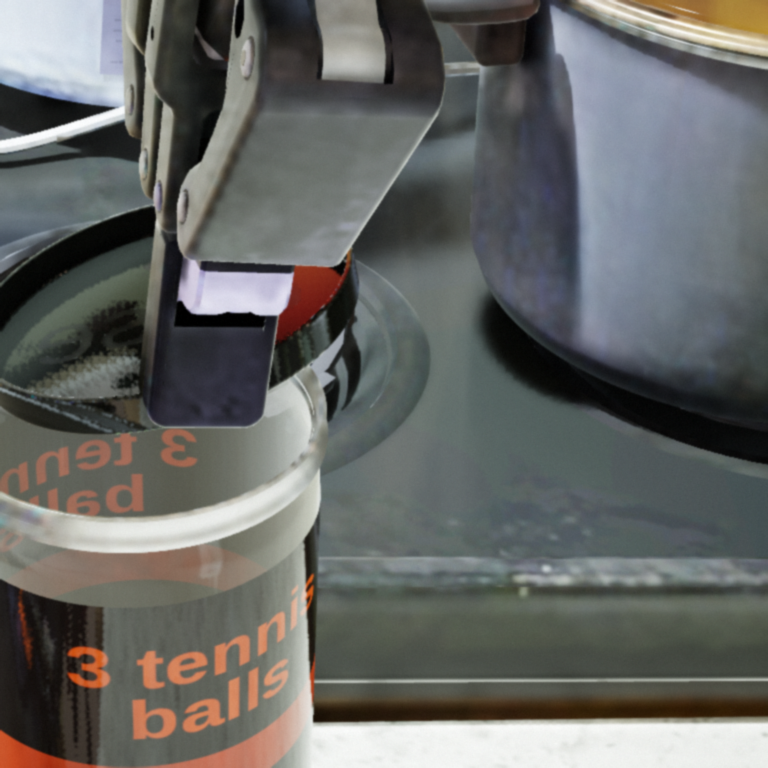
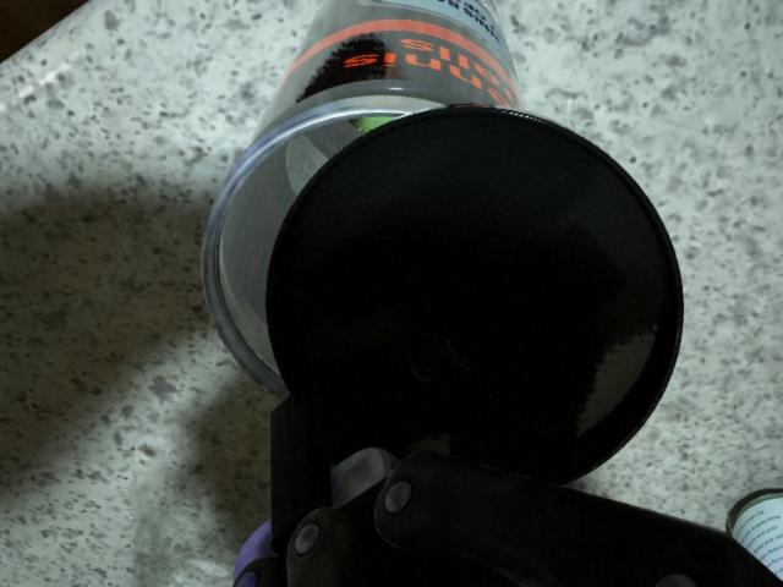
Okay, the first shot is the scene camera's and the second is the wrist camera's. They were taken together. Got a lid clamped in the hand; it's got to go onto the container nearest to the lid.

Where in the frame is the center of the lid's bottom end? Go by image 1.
[171, 323]

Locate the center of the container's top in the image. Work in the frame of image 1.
[132, 404]

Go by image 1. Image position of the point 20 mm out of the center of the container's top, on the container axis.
[130, 316]

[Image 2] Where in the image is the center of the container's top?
[385, 288]

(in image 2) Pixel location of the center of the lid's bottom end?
[470, 305]

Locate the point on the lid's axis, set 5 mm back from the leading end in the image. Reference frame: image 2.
[468, 313]

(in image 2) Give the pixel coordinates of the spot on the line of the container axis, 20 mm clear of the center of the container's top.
[380, 342]

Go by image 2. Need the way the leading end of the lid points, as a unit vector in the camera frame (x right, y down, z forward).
[0.14, -0.29, 0.95]

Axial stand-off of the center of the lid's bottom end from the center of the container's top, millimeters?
9.1 mm

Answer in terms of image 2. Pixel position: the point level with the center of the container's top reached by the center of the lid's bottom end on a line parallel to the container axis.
[468, 282]

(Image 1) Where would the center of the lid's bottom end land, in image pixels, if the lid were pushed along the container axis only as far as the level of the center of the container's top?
[172, 361]

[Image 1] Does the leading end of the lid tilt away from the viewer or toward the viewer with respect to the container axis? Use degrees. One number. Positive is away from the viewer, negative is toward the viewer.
-2

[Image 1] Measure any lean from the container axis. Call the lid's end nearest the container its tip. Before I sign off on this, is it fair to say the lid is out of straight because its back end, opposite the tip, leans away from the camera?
Yes

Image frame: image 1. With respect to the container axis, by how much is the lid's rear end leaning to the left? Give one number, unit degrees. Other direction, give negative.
14

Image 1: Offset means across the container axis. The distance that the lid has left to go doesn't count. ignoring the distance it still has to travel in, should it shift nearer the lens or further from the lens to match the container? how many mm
nearer the lens, 14.9 mm

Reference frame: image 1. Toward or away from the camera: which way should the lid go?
Toward the camera

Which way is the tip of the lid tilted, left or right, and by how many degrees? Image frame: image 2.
Right, 6 degrees

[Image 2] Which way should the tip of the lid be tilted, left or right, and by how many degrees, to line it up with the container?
Left, 6 degrees
